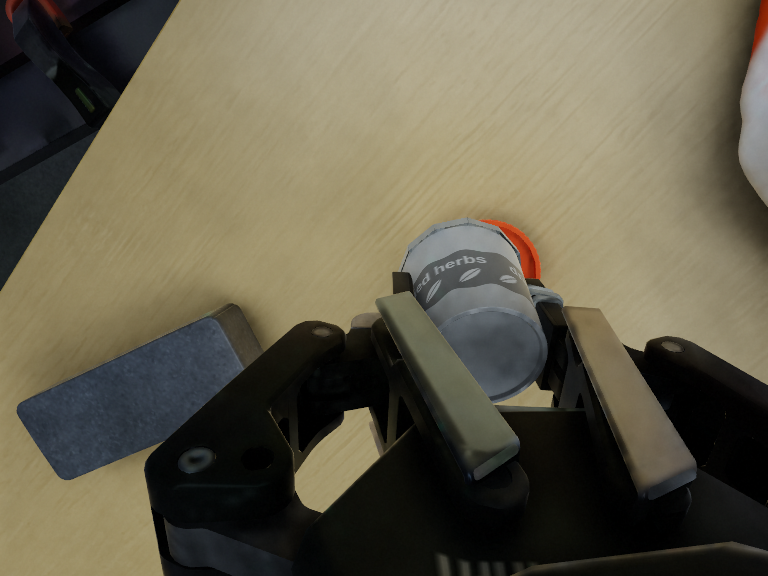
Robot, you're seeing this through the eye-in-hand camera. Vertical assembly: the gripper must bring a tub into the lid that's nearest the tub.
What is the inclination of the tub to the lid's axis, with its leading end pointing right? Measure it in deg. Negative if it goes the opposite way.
-7

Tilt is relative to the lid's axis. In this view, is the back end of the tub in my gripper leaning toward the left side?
No

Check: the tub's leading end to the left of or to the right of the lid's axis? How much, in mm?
15.3 mm left

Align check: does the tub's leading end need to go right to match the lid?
yes

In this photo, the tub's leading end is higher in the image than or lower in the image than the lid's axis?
higher

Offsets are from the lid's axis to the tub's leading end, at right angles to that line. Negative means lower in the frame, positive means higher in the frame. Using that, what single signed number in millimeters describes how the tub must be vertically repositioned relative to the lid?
-10.0 mm

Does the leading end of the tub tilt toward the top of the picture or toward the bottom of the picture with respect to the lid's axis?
up
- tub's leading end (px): (458, 274)
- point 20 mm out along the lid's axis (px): (490, 282)
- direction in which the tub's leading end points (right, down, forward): [-0.02, -0.52, 0.85]

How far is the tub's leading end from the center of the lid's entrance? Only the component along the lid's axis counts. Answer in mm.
Unclear from nearly end-on: roughly 42 to 67 mm. A side view would help.
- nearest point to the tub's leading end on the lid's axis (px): (499, 301)
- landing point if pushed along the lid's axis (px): (453, 252)
